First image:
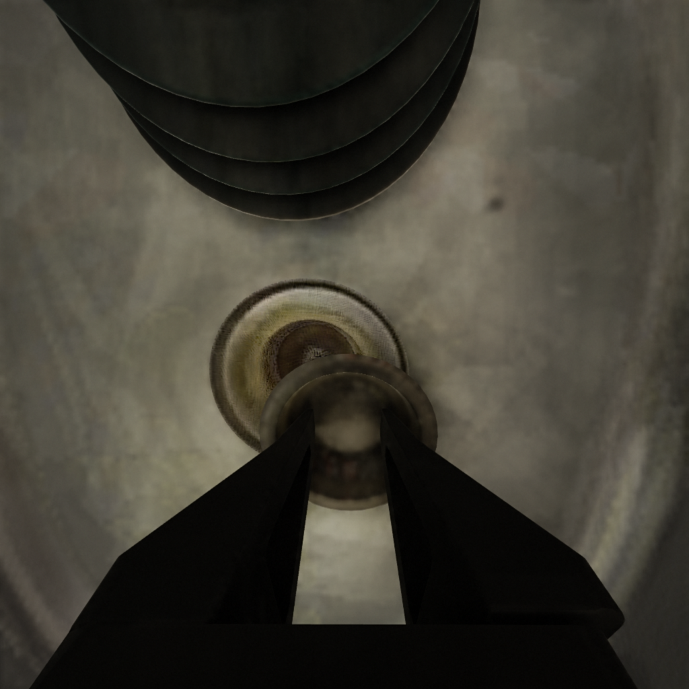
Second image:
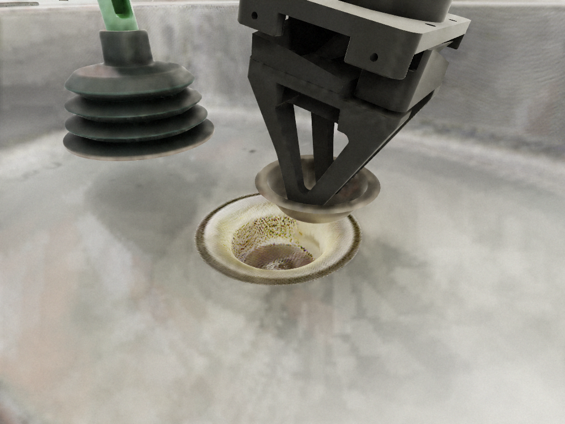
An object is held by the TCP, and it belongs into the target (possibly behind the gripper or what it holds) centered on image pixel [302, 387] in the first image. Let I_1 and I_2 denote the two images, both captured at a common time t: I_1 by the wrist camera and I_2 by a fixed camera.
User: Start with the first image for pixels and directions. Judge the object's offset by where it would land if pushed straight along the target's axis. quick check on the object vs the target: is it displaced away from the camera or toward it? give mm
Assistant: away from the camera, 8.2 mm

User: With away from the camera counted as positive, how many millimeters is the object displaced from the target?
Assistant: 8.2 mm

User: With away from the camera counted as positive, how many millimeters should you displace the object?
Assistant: -8.2 mm

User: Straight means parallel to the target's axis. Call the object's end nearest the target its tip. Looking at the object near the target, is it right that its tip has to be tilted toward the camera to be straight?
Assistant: No

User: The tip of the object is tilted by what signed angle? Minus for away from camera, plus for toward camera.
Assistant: +2°

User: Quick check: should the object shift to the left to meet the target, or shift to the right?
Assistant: It should shift to the left.
